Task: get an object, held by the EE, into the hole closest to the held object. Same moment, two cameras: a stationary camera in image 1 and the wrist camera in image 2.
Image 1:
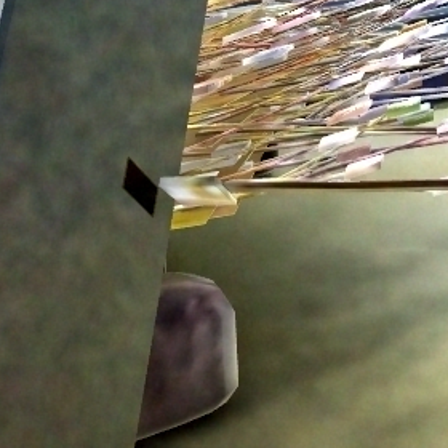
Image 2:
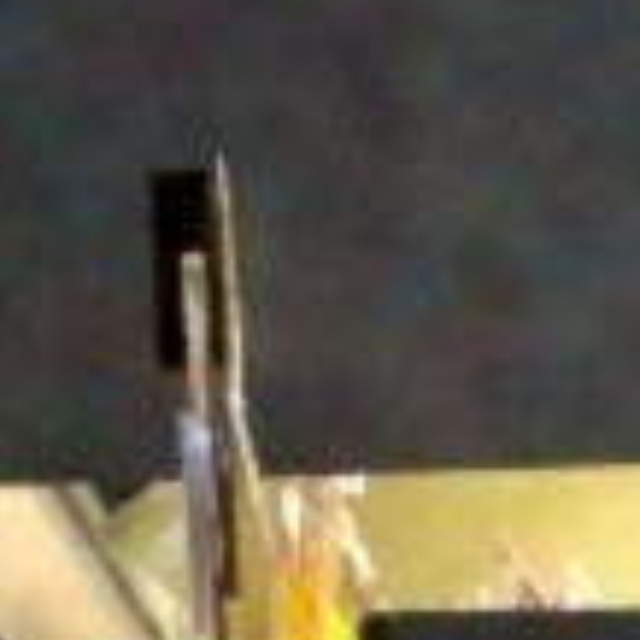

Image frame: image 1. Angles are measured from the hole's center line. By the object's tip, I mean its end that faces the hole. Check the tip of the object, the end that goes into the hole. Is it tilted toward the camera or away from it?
Away from it
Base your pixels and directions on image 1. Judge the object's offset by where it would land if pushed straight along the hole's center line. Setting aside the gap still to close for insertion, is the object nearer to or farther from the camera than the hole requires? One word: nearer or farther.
farther
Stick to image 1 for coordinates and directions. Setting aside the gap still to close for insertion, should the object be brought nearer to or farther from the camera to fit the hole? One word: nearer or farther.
nearer
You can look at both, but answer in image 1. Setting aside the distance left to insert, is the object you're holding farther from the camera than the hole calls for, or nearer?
Farther
